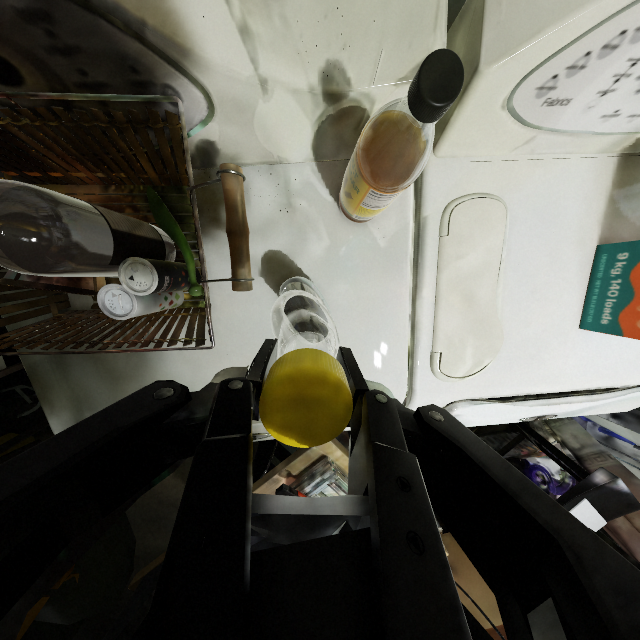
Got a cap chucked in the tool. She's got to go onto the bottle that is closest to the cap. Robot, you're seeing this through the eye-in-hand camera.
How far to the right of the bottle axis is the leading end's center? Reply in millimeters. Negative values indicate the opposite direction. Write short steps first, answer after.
Leading end at (306, 384), bottle at (306, 374)
Gap along the axis ≈ 11.1 mm
Pushed straight on, it lands at (307, 372)
Its miss has a component of 0.4 px to the right
Scale that way ≈ 2.03 px/mm
Offset = 0.4 / 2.03 = 0.2 mm
Answer: 0.2
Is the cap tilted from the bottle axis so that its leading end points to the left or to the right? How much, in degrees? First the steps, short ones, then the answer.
Leading end at (306, 384)
10 mm back along its center line: (306, 399)
If it were straight, that would be at (306, 398)
The difference has a component of 0.1 px to the right
At about 2.58 px/mm, that's 0.1 / 2.58 = 0.0 mm
Its back end leans asin(0.0 / 10) = 0° that way
Answer: 0°
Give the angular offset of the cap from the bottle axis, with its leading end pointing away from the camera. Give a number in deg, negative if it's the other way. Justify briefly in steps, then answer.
If it were straight, the cap would be seen about 30° from end-on
It's seen about 34° from end-on
Its back end leans 34 - 30 = 4° further from the camera, so its leading end points nearer to the camera
Answer: -4
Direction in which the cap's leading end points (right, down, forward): [-0.06, -0.26, 0.96]
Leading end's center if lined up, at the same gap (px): (306, 386)
